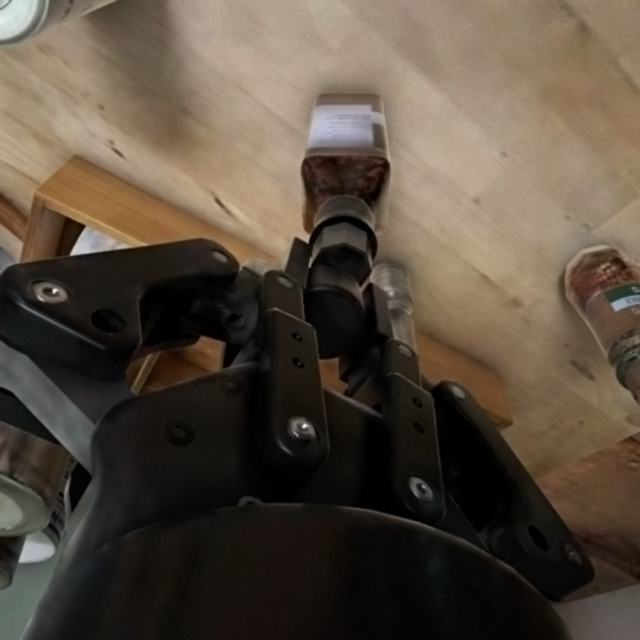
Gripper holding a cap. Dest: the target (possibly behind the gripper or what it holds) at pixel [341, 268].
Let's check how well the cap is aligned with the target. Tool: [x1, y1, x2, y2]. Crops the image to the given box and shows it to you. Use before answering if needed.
[250, 180, 410, 340]
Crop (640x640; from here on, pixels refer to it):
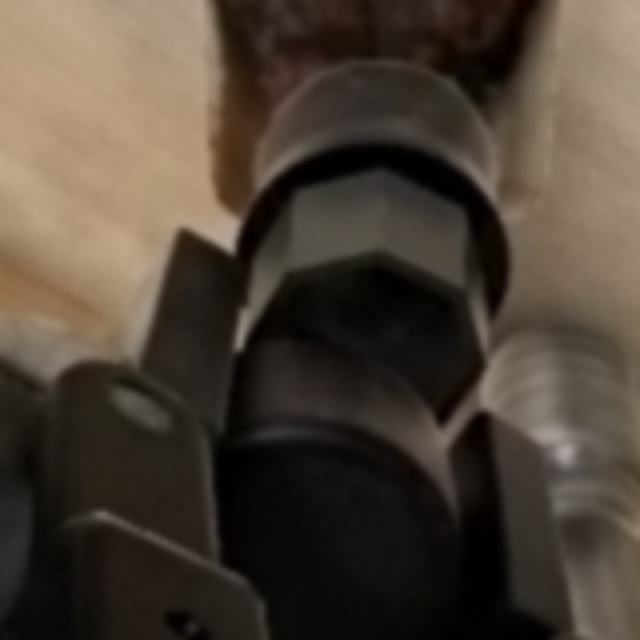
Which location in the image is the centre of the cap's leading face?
(296, 481)
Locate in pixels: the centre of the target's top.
(366, 354)
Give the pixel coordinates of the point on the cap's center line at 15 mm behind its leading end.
(295, 561)
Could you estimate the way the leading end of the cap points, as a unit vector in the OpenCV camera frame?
[0.01, -0.47, 0.88]
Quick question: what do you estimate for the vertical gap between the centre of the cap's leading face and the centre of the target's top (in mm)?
12.2 mm
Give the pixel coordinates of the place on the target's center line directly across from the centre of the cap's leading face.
(363, 436)
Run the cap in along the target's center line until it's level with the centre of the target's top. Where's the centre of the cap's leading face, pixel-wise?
(303, 398)
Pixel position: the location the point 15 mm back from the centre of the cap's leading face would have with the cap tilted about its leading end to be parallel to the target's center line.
(288, 595)
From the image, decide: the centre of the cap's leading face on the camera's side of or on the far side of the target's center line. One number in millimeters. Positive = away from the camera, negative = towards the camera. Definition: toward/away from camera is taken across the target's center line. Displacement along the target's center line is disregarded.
5.3
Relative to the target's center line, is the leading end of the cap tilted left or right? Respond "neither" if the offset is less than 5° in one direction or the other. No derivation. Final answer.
neither
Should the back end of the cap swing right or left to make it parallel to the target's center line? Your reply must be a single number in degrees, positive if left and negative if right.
1.9
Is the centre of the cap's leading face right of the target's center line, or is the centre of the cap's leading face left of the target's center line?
left
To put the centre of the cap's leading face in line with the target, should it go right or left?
right
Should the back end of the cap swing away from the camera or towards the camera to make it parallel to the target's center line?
away
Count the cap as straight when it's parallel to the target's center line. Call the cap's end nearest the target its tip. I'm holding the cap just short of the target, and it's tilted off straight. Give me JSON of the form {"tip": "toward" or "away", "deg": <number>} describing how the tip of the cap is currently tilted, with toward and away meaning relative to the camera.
{"tip": "away", "deg": 13.3}
